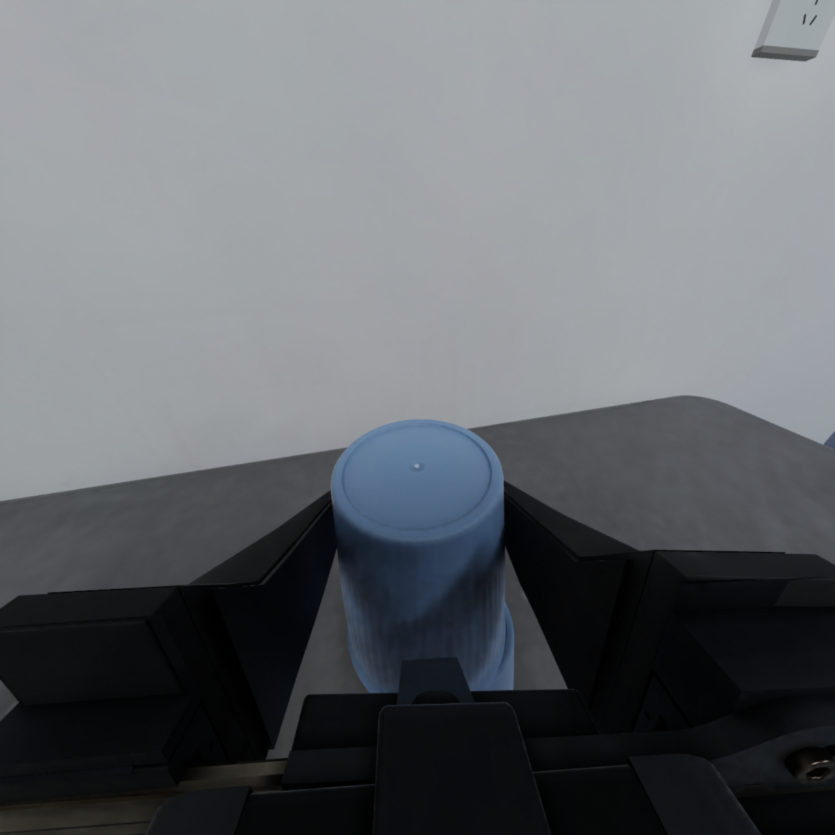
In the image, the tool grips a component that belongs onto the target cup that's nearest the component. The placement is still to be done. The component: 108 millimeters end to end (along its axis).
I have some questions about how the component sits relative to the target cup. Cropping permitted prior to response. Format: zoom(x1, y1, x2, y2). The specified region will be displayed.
zoom(190, 395, 630, 835)
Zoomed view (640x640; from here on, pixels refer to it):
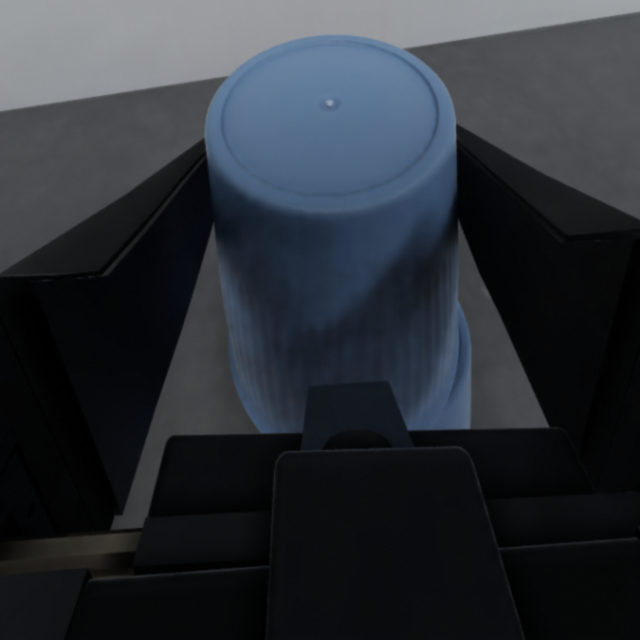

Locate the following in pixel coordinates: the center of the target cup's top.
(395, 325)

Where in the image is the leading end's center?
(342, 312)

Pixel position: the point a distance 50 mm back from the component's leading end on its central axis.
(337, 239)

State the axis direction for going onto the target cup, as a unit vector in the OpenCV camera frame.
[0.04, 0.85, 0.52]

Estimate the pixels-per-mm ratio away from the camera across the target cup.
2.9

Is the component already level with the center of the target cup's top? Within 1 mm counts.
No

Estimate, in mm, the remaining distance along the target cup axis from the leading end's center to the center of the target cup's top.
12.0 mm

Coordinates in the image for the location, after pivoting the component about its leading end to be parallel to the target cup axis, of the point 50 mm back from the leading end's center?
(338, 232)

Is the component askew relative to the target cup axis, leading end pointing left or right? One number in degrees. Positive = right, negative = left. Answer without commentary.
0

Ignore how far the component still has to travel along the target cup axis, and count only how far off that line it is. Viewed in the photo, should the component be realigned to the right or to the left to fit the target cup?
Right

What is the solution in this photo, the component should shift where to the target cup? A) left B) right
B

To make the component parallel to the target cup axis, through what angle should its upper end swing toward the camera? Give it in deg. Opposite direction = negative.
-2

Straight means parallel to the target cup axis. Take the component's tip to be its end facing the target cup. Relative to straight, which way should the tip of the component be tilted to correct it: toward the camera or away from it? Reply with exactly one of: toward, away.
toward

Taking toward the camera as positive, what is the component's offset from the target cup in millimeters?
2.6 mm
